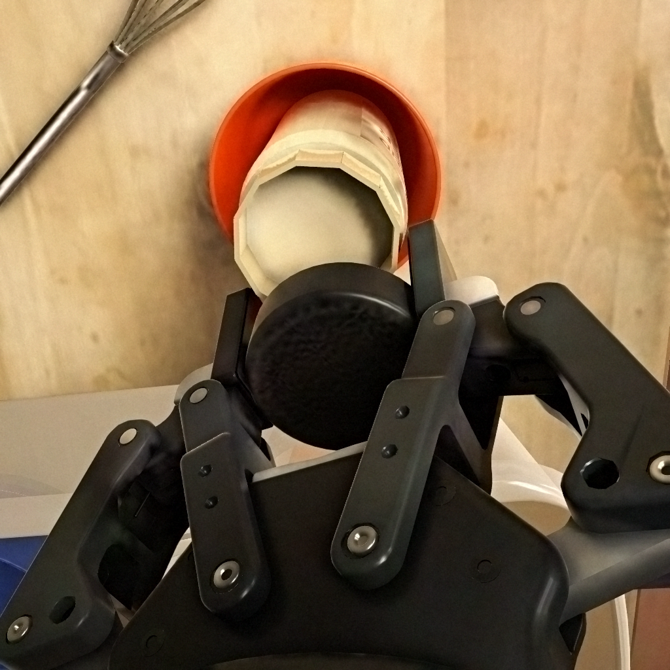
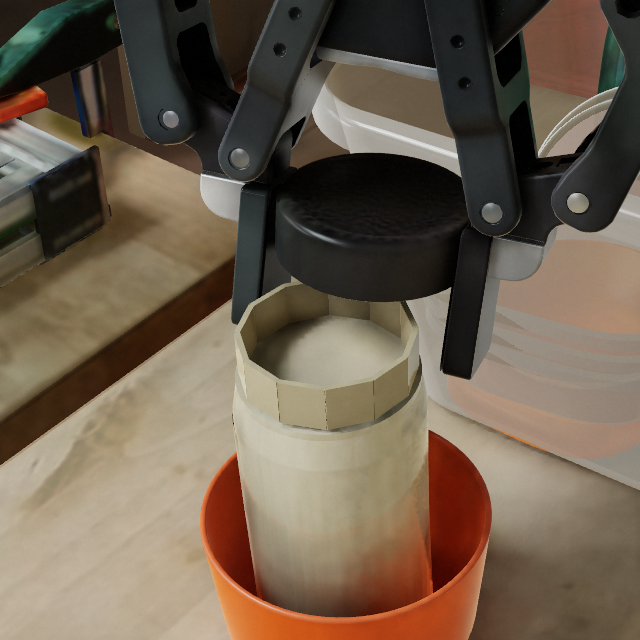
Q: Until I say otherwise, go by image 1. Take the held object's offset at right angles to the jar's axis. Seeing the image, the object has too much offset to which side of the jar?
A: The right
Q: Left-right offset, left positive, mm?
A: -11.5 mm
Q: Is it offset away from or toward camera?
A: Away
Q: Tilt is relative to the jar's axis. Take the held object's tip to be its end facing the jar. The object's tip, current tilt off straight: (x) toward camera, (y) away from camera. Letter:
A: x
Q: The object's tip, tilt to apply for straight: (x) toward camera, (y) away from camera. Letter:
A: y
